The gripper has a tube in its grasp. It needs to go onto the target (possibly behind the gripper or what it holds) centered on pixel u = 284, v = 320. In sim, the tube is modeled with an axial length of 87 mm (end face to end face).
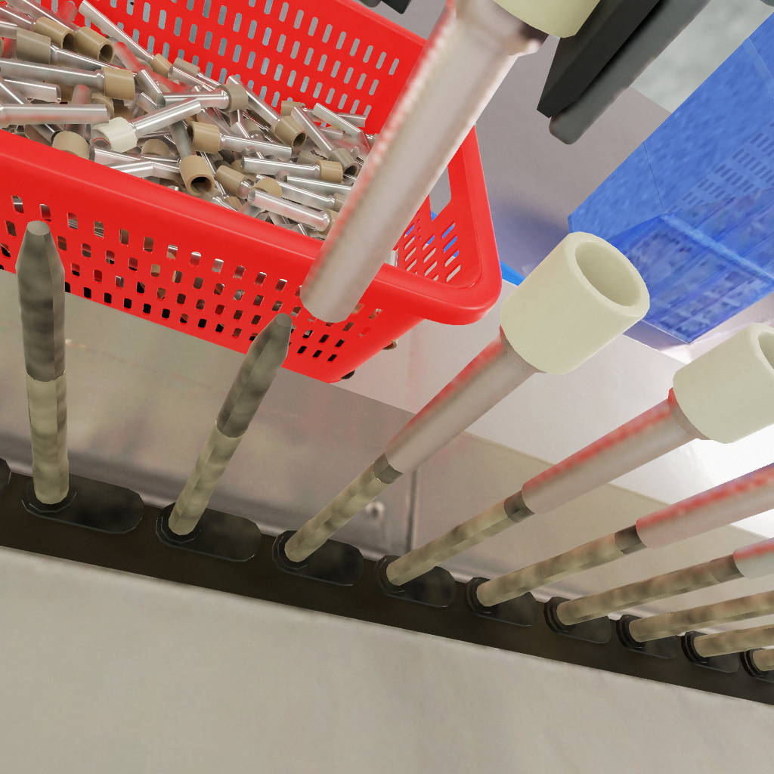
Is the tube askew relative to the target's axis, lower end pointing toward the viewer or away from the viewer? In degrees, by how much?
1° toward

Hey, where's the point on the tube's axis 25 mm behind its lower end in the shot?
(375, 215)

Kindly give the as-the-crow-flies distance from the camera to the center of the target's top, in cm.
12.7 cm

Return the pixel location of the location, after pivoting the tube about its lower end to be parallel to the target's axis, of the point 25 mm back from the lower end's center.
(374, 216)

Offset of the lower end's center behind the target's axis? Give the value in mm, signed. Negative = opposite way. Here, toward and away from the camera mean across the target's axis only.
2.1

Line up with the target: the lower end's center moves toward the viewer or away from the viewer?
toward

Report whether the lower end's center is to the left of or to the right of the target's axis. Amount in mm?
6.0 mm right

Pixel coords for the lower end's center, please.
(326, 300)

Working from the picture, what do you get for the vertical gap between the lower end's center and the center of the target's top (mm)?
9.9

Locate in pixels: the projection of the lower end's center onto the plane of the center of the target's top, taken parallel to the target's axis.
(310, 326)

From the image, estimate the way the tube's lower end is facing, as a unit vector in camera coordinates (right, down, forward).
[-0.44, 0.51, 0.74]
